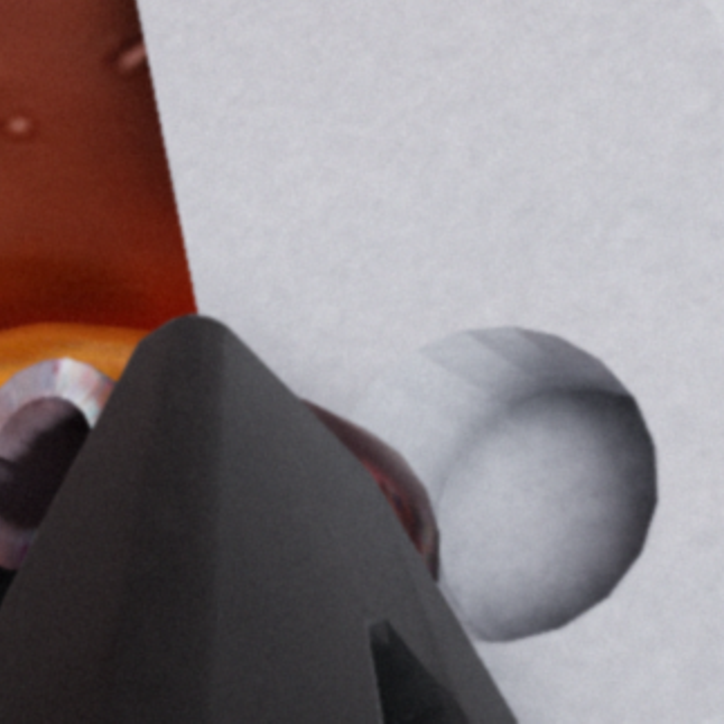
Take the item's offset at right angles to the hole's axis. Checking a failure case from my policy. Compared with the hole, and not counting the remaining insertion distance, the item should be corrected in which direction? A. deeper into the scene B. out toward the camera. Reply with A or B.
B

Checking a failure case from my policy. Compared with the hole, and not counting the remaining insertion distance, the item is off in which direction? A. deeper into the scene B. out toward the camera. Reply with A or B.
A

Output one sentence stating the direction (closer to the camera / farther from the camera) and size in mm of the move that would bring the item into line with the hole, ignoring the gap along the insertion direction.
Move it 5.8 mm closer to the camera.

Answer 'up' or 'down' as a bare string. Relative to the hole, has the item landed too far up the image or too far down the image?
down
